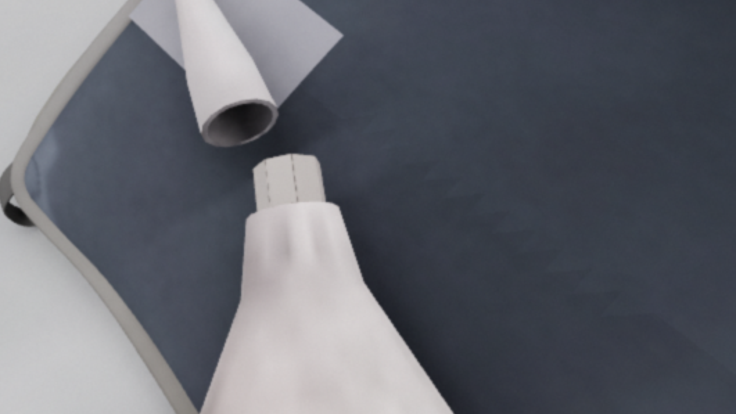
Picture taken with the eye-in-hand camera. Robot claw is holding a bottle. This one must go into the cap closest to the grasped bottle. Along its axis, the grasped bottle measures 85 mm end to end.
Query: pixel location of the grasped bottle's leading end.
(286, 166)
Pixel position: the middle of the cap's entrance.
(240, 124)
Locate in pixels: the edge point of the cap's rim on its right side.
(272, 112)
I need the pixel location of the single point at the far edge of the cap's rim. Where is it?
(247, 139)
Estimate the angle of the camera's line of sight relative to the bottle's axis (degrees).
70 degrees
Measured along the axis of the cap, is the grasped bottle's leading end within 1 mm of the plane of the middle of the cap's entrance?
No
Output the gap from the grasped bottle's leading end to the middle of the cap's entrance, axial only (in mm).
14 mm
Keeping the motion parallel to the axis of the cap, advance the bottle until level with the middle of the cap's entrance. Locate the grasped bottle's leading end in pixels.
(261, 105)
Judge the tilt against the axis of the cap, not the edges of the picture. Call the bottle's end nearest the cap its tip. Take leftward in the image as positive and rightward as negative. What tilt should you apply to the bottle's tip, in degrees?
14°
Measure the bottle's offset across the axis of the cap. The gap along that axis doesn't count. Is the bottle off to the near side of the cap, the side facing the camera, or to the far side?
near
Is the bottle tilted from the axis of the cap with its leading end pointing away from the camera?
No
